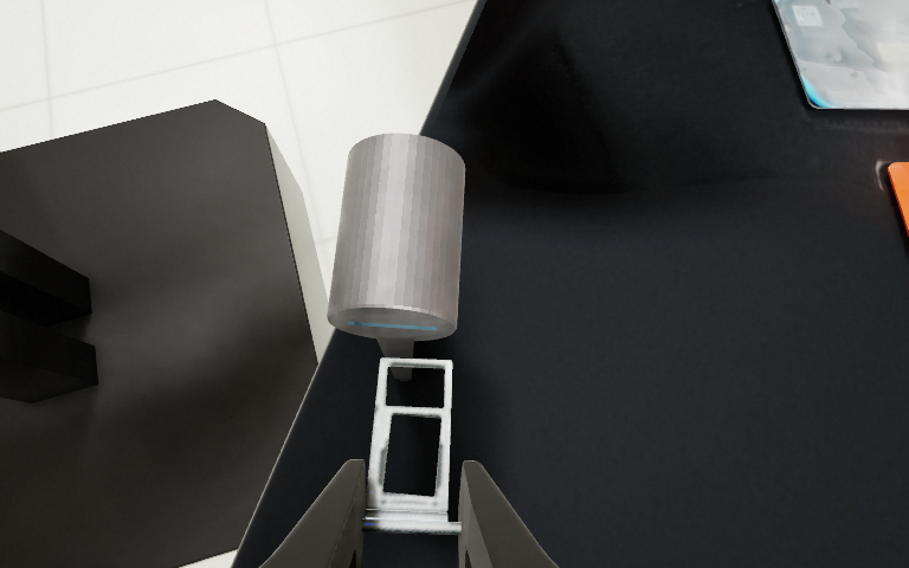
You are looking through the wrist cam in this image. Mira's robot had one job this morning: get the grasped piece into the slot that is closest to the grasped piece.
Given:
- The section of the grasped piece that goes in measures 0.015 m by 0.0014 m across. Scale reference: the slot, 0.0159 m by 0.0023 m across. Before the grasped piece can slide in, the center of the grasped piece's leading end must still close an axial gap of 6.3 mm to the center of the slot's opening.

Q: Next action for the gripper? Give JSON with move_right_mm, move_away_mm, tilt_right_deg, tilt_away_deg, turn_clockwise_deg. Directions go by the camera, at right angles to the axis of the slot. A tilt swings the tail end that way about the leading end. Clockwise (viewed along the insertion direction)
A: {"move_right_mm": -5.5, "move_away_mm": -1.0, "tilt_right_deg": -1, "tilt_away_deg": 8, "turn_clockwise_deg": -1}
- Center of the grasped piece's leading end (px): (416, 359)
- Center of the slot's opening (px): (392, 325)
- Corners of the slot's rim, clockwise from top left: (352, 321), (431, 327), (430, 329), (354, 324)
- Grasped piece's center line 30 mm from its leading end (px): (407, 517)
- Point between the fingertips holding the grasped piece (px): (412, 486)
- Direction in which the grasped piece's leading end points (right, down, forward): [0.02, -0.89, 0.45]
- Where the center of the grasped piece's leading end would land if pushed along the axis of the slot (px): (418, 329)
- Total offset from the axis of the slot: 5.6 mm
